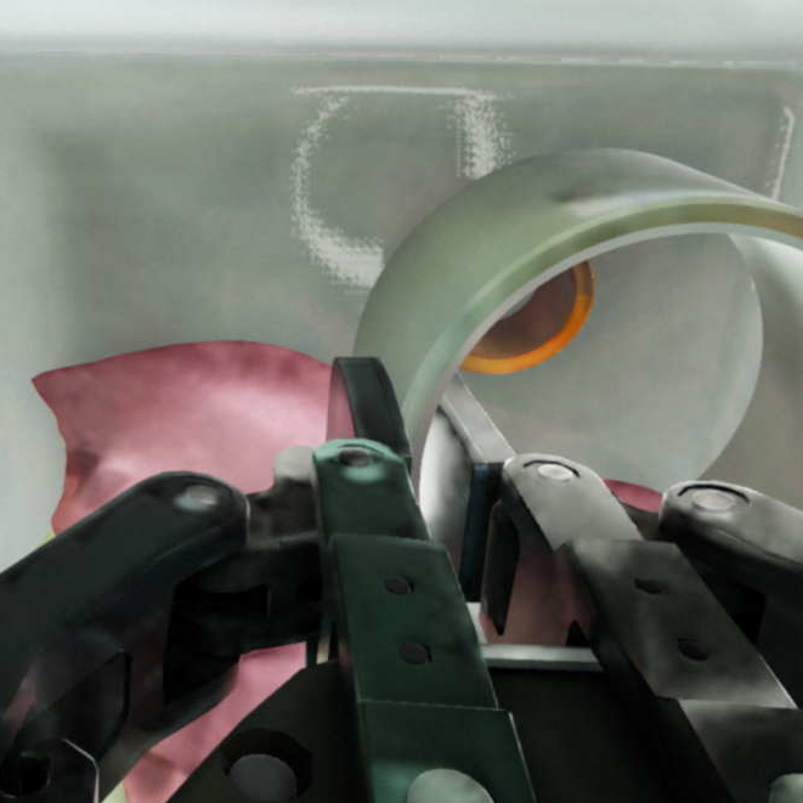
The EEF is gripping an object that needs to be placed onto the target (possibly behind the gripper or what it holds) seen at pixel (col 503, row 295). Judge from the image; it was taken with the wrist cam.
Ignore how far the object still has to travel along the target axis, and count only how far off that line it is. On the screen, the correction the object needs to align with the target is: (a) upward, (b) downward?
(b) downward
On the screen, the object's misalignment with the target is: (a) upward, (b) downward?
(a) upward
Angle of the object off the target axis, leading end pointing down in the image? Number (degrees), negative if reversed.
+1
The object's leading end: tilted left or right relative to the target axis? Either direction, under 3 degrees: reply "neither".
neither
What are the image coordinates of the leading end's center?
(566, 369)
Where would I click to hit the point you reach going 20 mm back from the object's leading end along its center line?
(603, 410)
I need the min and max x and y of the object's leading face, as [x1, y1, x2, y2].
[350, 148, 788, 559]
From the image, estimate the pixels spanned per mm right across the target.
3.9
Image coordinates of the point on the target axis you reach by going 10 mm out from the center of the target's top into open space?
(514, 307)
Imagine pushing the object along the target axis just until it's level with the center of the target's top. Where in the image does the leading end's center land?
(481, 273)
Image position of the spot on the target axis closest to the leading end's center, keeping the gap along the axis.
(594, 396)
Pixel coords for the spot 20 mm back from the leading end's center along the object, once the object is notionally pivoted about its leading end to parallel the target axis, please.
(603, 411)
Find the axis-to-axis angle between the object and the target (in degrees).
1
